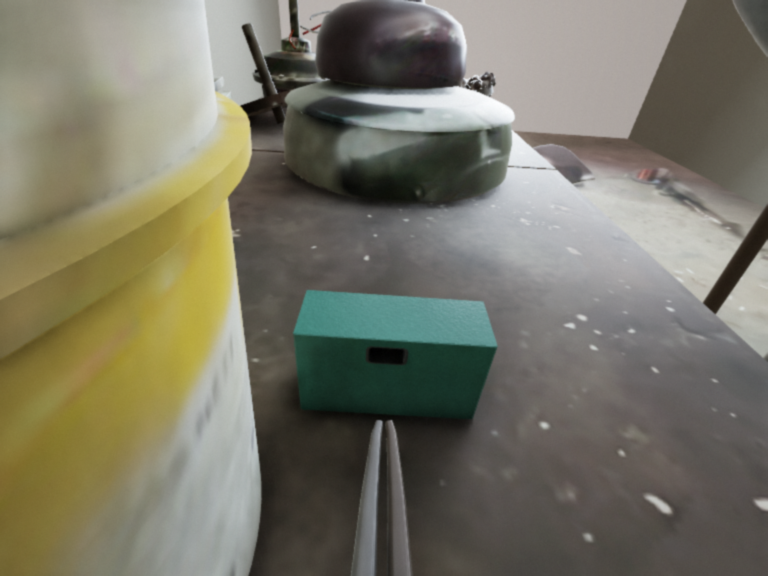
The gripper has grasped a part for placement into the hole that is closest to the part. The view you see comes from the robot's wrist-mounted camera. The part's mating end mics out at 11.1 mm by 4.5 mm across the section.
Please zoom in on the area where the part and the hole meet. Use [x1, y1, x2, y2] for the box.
[320, 256, 640, 576]
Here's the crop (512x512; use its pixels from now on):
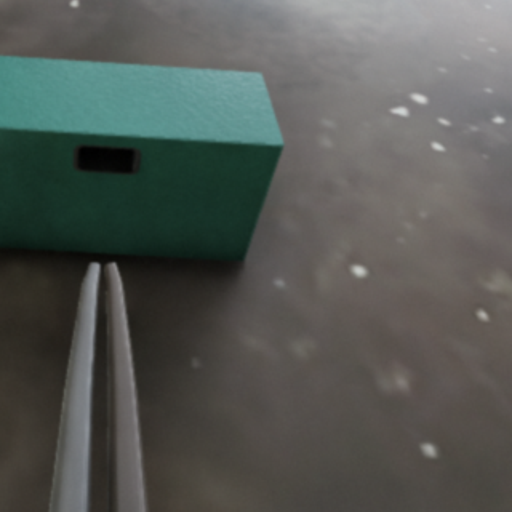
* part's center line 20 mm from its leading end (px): (101, 363)
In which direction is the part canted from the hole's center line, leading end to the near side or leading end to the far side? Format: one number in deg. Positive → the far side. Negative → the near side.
-1
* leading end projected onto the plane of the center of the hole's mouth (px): (105, 146)
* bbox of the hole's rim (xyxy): [76, 146, 138, 173]
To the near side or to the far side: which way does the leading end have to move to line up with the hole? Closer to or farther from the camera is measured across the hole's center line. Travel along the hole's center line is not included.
far side
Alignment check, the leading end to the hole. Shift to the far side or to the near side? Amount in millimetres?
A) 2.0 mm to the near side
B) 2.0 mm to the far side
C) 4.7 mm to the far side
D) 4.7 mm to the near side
C
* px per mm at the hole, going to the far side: 2.7
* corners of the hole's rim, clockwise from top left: (78, 146), (138, 149), (134, 173), (76, 169)
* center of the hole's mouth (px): (106, 159)
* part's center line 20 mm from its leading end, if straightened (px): (100, 362)
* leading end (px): (102, 265)
